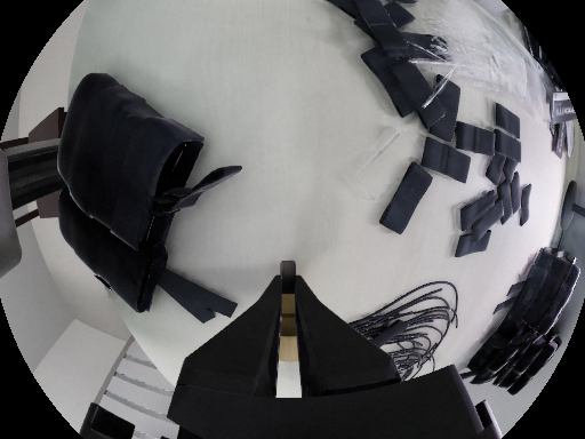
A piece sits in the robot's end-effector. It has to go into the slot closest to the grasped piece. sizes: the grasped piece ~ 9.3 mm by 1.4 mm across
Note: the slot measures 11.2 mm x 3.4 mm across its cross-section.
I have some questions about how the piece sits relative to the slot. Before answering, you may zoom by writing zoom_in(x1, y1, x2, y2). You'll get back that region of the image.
zoom_in(250, 220, 370, 340)
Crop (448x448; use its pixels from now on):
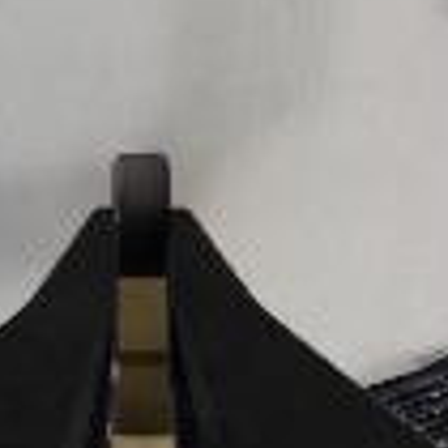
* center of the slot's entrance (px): (144,358)
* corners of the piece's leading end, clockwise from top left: (112,273), (172,273), (172,278), (111,278)
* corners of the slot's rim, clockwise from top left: (110,351), (179,350), (180,364), (109,366)
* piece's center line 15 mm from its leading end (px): (139,186)
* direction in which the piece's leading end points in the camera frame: [0.01, 0.99, 0.14]
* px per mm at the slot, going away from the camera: 4.4
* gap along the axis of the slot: 16 mm
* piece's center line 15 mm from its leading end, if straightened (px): (140,197)
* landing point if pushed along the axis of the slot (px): (143,345)
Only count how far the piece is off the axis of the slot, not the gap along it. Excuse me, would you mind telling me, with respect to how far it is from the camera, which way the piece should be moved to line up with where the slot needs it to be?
Nearer the camera
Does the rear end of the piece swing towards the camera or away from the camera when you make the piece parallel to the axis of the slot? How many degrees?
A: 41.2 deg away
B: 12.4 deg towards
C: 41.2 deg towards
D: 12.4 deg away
B
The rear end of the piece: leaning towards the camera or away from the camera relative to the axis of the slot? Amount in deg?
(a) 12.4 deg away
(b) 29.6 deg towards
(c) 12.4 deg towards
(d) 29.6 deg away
a
